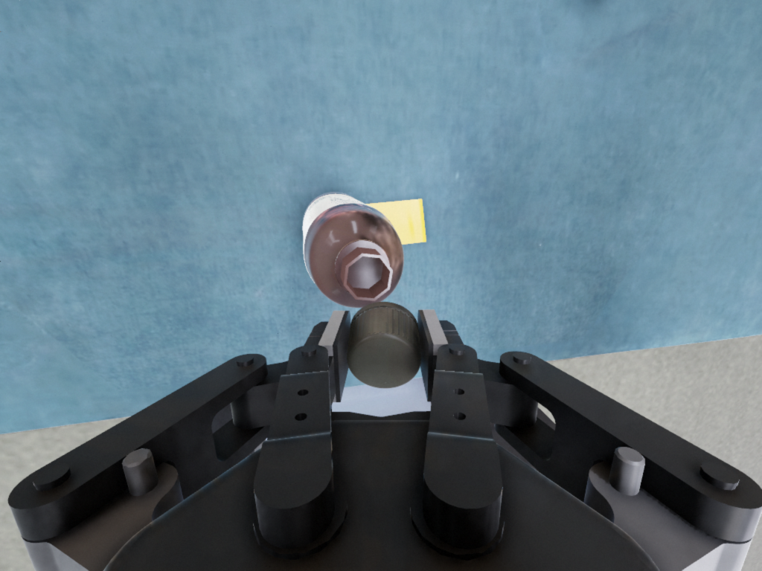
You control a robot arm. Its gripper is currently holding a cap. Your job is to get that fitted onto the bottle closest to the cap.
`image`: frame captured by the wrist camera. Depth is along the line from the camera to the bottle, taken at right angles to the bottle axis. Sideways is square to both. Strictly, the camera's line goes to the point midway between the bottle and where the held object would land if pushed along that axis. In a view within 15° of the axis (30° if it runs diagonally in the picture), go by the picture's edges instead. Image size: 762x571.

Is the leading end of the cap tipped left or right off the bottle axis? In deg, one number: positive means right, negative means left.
+19
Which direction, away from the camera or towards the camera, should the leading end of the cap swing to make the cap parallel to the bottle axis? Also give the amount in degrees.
away, 9 degrees
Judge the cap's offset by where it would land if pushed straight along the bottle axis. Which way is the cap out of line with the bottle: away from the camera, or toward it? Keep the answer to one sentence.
It is out of line away from the camera.
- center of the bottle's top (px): (368, 277)
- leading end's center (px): (384, 330)
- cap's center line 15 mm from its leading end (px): (384, 355)
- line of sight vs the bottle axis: 19 degrees
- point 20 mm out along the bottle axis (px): (376, 289)
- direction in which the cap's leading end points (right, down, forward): [0.02, -0.55, 0.83]
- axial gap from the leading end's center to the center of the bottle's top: 28 mm
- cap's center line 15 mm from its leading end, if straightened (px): (392, 345)
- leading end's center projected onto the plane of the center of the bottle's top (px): (372, 308)
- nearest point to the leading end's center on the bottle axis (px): (380, 295)
